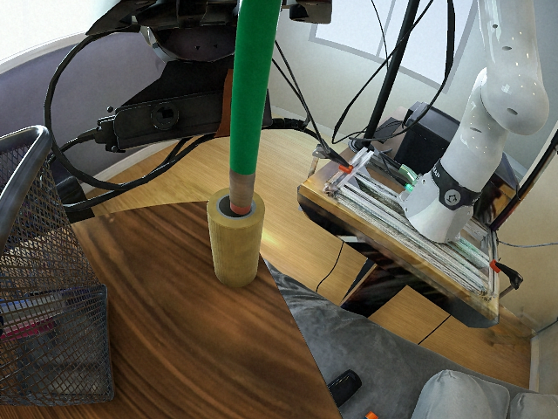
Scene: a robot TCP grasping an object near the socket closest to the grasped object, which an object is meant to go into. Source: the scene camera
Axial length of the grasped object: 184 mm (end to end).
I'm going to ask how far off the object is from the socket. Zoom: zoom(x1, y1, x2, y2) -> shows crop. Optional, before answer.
zoom(190, 120, 310, 240)
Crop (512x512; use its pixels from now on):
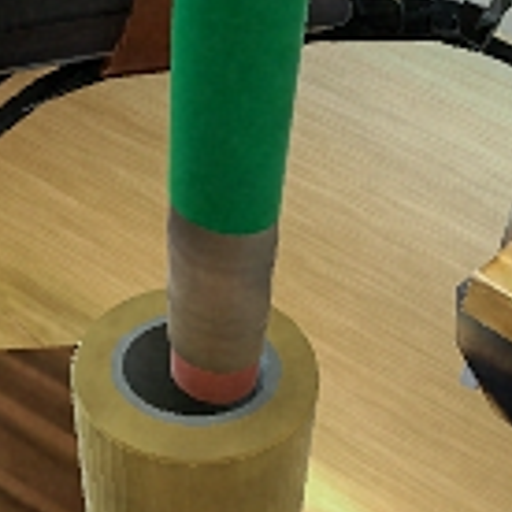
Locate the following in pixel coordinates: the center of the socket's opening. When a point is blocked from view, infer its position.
(195,365)
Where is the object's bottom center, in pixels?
(214,376)
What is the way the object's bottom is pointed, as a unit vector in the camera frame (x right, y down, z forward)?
[-0.17, 0.58, 0.79]
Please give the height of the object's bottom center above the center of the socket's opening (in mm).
1.1 mm
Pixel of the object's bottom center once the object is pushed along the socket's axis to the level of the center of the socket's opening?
(213,384)
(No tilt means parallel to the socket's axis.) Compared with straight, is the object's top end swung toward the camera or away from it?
The top end is swung toward the camera.
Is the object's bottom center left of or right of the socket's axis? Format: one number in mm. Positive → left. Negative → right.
-2.0
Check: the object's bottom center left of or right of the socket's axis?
right
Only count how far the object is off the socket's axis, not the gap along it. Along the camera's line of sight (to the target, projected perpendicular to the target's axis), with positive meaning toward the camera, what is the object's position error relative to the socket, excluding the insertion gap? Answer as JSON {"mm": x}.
{"mm": 2.7}
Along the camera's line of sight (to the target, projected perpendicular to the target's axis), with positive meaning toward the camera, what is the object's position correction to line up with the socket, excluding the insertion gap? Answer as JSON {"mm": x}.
{"mm": -2.7}
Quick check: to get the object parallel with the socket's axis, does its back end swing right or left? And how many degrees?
left, 1 degree
